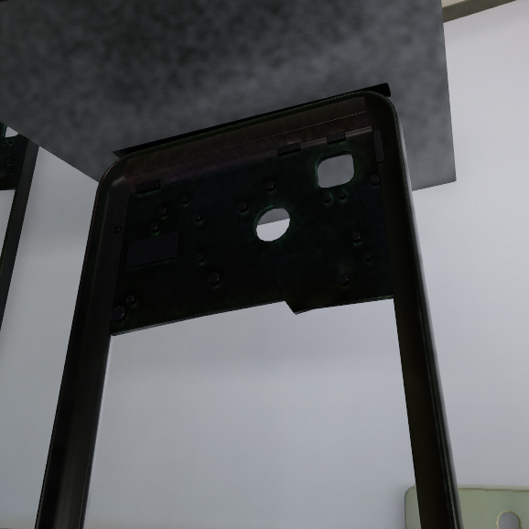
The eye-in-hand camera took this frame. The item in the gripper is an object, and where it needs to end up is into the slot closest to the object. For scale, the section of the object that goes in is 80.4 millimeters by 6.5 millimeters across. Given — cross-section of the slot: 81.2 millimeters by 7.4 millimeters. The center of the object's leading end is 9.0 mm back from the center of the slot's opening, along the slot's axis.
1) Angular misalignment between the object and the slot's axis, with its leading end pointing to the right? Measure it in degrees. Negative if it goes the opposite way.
5
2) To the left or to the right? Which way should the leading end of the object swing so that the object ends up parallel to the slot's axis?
left
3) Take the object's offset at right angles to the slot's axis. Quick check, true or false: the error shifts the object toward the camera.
True
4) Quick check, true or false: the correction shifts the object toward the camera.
False
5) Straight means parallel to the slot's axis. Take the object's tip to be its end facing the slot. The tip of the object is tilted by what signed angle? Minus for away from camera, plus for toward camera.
-7°
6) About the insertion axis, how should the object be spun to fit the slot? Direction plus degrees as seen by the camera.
CW 5°
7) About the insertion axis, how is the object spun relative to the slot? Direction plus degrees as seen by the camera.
CCW 5°
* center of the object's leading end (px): (242, 129)
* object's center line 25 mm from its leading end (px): (240, 215)
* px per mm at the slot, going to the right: 3.6
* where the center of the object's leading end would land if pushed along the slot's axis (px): (239, 99)
